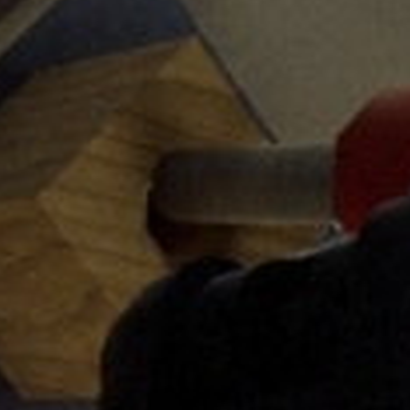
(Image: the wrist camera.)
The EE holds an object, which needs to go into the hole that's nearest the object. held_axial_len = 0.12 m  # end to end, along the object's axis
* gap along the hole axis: 1 mm
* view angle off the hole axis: 37°

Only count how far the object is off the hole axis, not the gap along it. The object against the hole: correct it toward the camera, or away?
away

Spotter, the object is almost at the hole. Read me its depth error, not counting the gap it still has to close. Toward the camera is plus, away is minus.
+2 mm
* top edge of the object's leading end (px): (176, 148)
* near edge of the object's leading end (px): (148, 188)
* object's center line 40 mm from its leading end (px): (399, 181)
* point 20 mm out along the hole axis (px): (301, 199)
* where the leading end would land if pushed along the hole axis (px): (174, 185)
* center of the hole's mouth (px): (190, 213)

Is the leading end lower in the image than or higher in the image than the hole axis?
higher

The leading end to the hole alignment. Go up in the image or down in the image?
down

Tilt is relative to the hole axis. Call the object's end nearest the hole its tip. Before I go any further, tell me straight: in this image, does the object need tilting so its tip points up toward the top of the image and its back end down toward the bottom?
No
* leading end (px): (179, 184)
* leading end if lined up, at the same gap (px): (195, 212)

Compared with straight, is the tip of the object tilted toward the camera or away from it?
The tip is tilted 4° away from the camera.

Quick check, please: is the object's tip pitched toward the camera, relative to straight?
No
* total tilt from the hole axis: 6°
